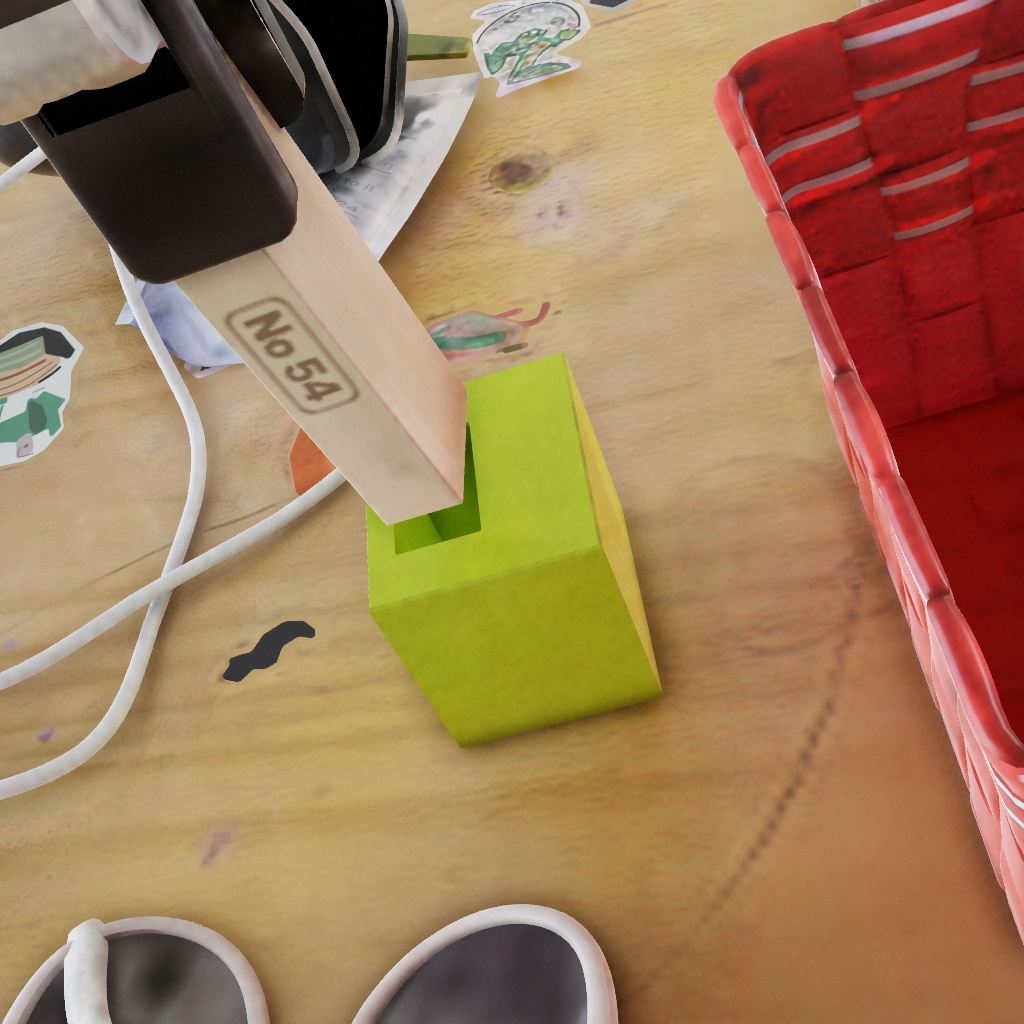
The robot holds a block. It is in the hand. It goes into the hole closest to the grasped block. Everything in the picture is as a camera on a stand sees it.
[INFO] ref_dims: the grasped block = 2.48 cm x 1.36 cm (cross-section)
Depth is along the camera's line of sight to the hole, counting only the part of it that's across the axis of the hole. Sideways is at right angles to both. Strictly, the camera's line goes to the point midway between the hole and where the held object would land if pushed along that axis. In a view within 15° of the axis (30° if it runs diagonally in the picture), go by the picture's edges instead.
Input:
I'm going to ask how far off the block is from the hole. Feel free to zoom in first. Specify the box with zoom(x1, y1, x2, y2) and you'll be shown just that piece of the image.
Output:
zoom(180, 170, 760, 750)
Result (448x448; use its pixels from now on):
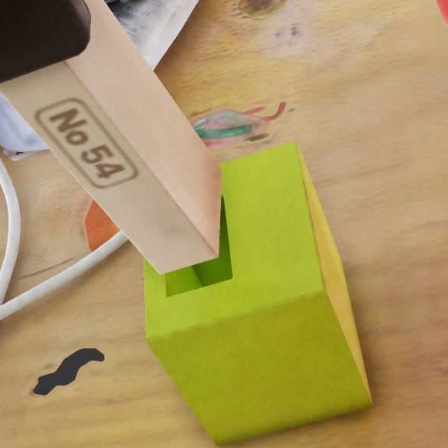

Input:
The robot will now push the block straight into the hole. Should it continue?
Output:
Not yet. Tilt the block's rear end 8 degrees right, pivoting on its lower end. Twist it 7 degrees counterclockwise, as seen from its rear end. Move the block 1.6 mm left and 6.4 mm away from the camera. Then guide it straight in.

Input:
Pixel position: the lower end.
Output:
(192, 221)

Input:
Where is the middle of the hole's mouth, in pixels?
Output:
(195, 244)

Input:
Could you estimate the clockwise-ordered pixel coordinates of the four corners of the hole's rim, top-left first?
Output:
(162, 212), (223, 194), (232, 278), (166, 297)

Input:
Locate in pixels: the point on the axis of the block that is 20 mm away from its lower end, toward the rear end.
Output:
(143, 159)

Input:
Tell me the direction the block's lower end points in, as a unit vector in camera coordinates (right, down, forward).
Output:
[0.42, 0.57, 0.70]

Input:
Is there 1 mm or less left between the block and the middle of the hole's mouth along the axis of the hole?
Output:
No

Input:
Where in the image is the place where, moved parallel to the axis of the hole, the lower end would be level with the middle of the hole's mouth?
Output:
(211, 258)
